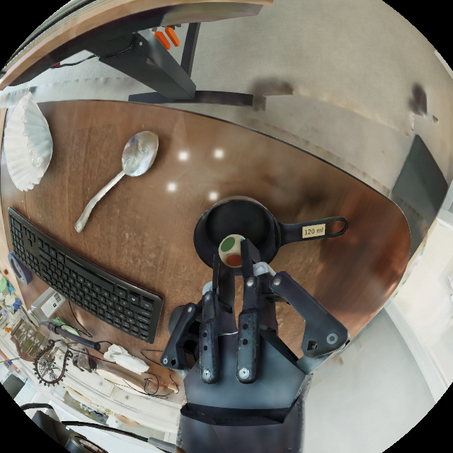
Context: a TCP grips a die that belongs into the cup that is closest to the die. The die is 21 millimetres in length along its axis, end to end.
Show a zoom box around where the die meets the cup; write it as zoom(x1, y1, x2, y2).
zoom(140, 120, 310, 290)
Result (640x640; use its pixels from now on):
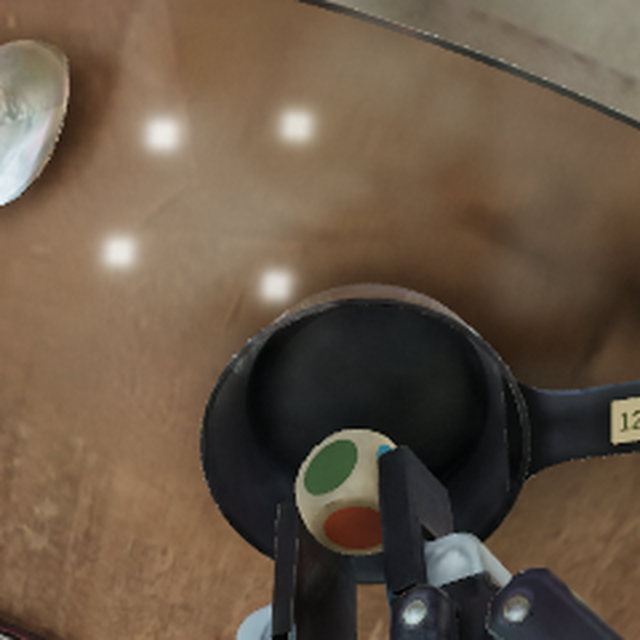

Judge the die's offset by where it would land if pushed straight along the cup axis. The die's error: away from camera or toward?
Toward the camera.

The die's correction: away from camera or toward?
Away from the camera.

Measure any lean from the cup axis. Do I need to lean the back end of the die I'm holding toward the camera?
Yes.

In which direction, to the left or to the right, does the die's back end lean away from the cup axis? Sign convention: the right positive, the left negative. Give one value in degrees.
+2

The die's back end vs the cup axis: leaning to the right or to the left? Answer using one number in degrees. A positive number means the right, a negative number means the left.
+2
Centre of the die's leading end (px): [357, 459]
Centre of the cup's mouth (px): [364, 455]
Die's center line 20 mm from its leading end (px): [356, 524]
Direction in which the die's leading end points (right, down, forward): [0.04, -0.65, 0.75]
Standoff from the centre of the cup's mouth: 10.3 mm
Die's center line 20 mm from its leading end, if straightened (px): [354, 502]
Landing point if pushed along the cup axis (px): [358, 440]
